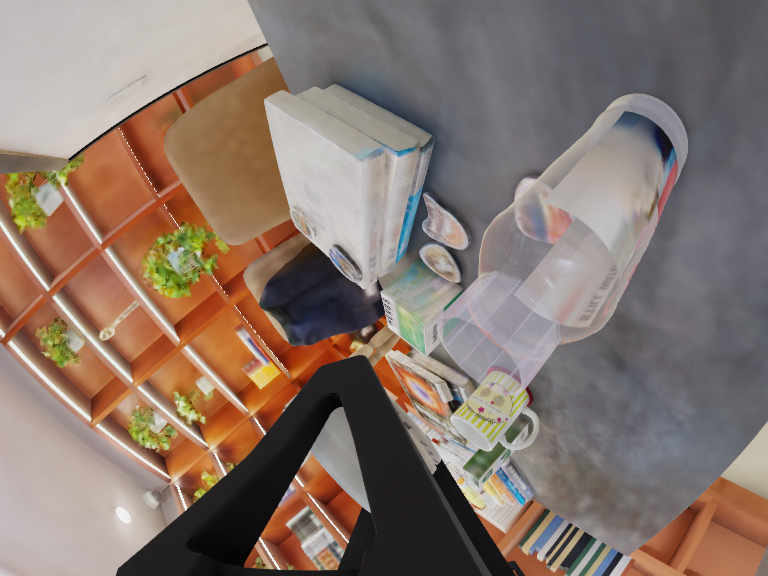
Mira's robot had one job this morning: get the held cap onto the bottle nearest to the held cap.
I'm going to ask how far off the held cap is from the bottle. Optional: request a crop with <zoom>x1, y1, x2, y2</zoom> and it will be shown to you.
<zoom>250, 200, 580, 530</zoom>
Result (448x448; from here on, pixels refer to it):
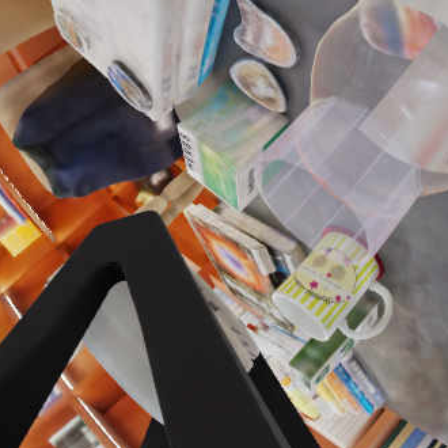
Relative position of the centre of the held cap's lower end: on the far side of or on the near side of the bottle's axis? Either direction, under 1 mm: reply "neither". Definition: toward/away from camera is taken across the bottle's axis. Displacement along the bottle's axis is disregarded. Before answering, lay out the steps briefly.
Leading end at [198, 293], bottle at [310, 213]
Gap along the axis ≈ 31.1 mm
Pushed straight on, it lands at [289, 199]
Its miss has a component of 3.9 px to the far side
Scale that way ≈ 1.72 px/mm
Offset = 3.9 / 1.72 = 2.3 mm
Final answer: far side
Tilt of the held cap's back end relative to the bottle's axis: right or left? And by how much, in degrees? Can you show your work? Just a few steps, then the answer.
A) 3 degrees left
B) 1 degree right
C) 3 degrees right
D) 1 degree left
Leading end at [198, 293]
20 mm back along its center line: [129, 353]
If it were straight, that would be at [132, 356]
The difference has a component of 4.4 px left
At about 4.65 px/mm, that's 4.4 / 4.65 = 0.9 mm
Its back end leans asin(0.9 / 20) = 3° that way, so its leading end points right
Final answer: A
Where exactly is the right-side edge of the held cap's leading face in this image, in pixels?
[258, 354]
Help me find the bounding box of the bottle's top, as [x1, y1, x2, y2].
[252, 155, 373, 265]
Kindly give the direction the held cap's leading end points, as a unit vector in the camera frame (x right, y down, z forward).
[0.74, -0.59, 0.32]
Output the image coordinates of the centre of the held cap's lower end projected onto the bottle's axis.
[219, 311]
